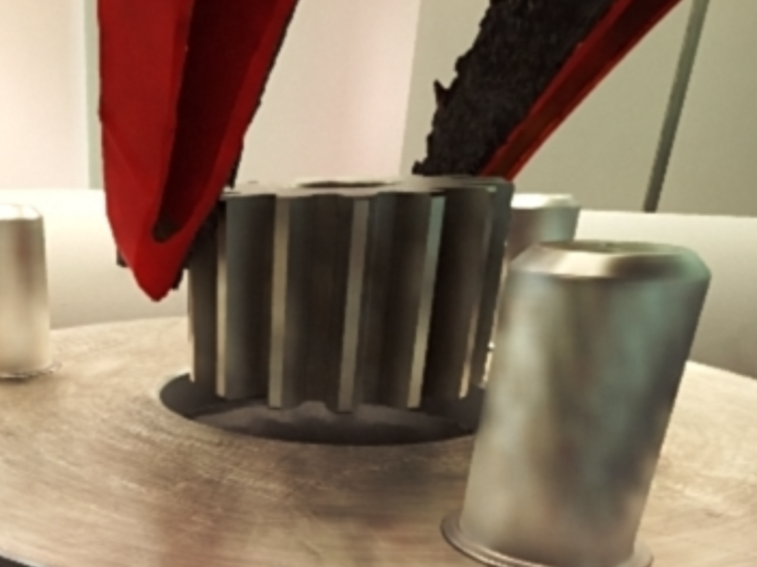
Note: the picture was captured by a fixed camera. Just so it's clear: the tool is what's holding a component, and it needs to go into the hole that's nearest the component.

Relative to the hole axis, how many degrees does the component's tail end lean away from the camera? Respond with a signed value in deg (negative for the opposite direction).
-1.8
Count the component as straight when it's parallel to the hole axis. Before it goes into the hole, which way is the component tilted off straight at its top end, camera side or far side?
Camera side
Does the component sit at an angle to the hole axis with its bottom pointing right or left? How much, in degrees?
1.5° right
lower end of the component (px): [330, 371]
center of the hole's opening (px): [326, 392]
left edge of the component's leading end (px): [189, 368]
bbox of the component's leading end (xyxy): [189, 339, 482, 415]
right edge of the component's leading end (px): [482, 374]
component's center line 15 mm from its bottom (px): [338, 265]
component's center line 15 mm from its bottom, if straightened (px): [341, 264]
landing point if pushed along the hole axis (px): [328, 392]
